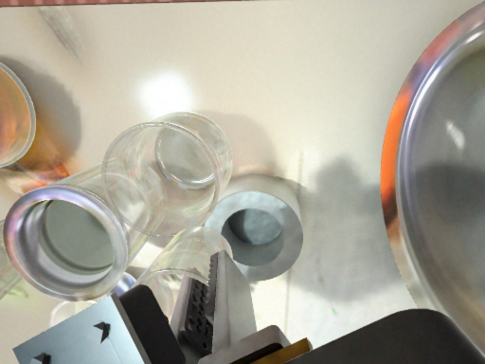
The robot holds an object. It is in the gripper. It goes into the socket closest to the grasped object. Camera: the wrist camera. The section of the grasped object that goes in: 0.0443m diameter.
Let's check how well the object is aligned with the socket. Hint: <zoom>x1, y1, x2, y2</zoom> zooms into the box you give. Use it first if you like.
<zoom>70, 80, 340, 350</zoom>
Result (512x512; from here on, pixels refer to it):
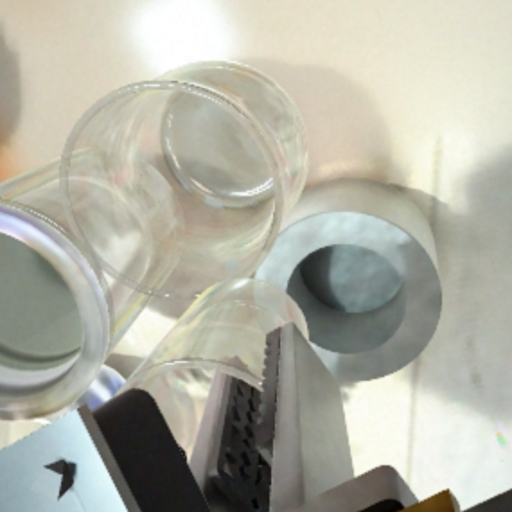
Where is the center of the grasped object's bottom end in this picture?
(248, 330)
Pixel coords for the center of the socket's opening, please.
(345, 300)
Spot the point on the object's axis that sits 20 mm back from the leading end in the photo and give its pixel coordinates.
(235, 366)
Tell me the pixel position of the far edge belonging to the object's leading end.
(234, 380)
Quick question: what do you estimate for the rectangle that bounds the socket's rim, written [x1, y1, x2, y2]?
[285, 243, 406, 353]
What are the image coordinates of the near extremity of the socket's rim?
(363, 246)
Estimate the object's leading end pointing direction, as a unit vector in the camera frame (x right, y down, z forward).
[0.07, -0.30, 0.95]
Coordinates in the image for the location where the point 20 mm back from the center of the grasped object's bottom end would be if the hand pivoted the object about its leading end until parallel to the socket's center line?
(232, 365)
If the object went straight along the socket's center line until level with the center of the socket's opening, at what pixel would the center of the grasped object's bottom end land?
(271, 278)
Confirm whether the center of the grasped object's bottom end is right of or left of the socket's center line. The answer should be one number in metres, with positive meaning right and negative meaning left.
-0.029
